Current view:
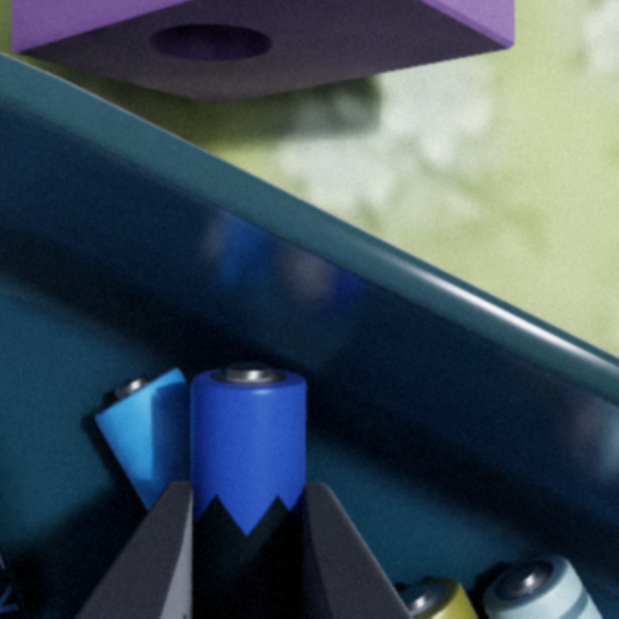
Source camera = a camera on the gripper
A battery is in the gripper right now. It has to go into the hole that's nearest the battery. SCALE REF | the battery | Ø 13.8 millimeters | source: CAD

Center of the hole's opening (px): x=210, y=43
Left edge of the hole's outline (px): x=147, y=43
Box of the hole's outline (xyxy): [147, 23, 273, 61]
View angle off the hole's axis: 73.3°
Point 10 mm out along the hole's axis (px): x=210, y=126
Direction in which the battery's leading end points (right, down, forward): [0.01, -1.00, -0.05]
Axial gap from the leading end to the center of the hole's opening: 38.4 mm
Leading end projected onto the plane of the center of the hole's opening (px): x=249, y=50
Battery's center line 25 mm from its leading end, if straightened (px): x=248, y=576

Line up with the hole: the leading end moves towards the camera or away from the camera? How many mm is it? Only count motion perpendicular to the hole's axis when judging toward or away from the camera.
Towards, 2.6 mm

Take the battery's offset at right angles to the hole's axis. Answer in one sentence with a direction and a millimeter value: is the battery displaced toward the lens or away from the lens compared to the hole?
It is displaced 2.6 mm away from the lens.

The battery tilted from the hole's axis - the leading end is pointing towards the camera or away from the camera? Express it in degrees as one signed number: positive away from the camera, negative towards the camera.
-5.7

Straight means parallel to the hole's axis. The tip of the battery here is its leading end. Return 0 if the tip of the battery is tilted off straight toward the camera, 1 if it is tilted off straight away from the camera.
0
